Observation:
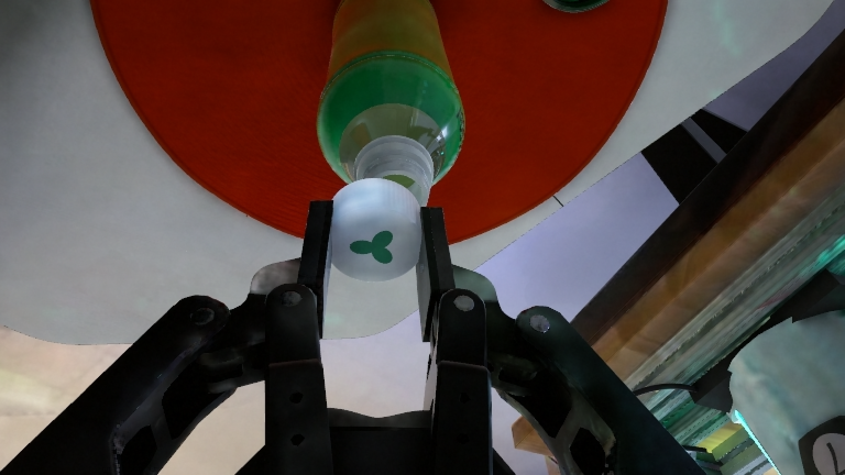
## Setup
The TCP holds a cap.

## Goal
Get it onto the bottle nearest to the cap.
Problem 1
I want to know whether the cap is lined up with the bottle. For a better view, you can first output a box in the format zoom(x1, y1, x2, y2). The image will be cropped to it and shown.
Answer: zoom(260, 100, 480, 320)
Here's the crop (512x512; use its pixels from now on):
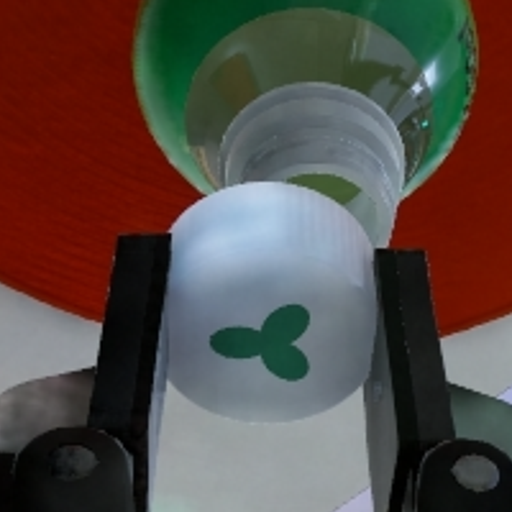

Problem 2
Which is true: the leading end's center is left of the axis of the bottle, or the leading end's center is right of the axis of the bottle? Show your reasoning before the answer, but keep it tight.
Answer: Leading end at (267, 271), bottle at (315, 228)
Gap along the axis ≈ 28.7 mm
Pushed straight on, it lands at (267, 163)
Its miss has a component of 46.7 px left
Scale that way ≈ 6.23 px/mm
Offset = 46.7 / 6.23 = 7.5 mm
=> left

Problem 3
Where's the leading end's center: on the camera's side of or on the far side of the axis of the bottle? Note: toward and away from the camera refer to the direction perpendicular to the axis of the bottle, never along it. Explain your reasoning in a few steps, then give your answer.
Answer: Leading end at (267, 271), bottle at (315, 228)
Gap along the axis ≈ 28.7 mm
Pushed straight on, it lands at (267, 163)
Its miss has a component of 65.8 px towards the camera
Scale that way ≈ 5.25 px/mm
Offset = 65.8 / 5.25 = 12.5 mm
=> camera's side

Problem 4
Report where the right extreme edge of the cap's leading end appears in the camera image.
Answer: (375, 267)

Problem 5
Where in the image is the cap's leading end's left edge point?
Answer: (158, 274)

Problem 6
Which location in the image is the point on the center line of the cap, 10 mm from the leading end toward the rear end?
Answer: (267, 314)

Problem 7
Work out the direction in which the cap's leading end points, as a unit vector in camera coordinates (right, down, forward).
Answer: [-0.07, -0.61, 0.79]

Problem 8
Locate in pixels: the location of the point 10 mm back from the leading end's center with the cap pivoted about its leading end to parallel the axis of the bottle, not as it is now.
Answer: (267, 314)

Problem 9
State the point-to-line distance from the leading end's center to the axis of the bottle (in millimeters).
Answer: 14.6
